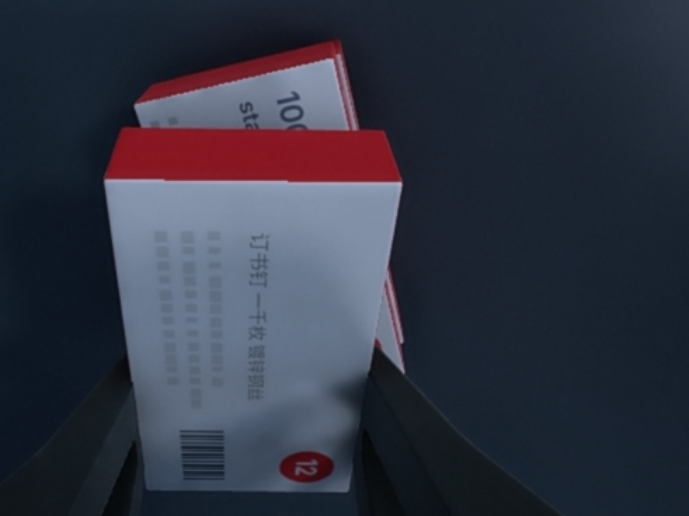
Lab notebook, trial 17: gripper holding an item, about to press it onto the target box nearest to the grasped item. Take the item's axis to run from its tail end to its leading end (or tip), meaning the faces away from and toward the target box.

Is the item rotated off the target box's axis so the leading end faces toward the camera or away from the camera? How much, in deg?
Toward, 9°
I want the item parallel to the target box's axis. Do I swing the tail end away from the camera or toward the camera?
Toward
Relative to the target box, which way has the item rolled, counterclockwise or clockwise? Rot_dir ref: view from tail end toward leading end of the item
Clockwise
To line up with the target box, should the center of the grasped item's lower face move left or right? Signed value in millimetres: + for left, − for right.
-3.3
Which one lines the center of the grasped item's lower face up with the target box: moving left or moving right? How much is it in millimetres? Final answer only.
Right, 3.3 mm
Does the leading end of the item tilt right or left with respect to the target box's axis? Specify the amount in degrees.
Left, 8°
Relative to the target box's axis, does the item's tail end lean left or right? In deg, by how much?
Right, 8°
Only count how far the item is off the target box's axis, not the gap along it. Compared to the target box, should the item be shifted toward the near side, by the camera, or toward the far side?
Toward the near side, 1.2 mm.
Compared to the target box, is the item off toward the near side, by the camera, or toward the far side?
Toward the far side, 1.2 mm.
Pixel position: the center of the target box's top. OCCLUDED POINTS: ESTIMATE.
(277, 249)
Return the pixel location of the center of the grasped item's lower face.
(249, 303)
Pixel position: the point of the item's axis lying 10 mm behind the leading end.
(249, 351)
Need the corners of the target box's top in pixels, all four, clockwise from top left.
(129, 103), (335, 54), (407, 379), (233, 401)
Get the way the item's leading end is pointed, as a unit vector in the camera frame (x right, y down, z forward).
[0.00, -0.53, 0.85]
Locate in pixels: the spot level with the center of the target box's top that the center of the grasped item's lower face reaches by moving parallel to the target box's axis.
(259, 252)
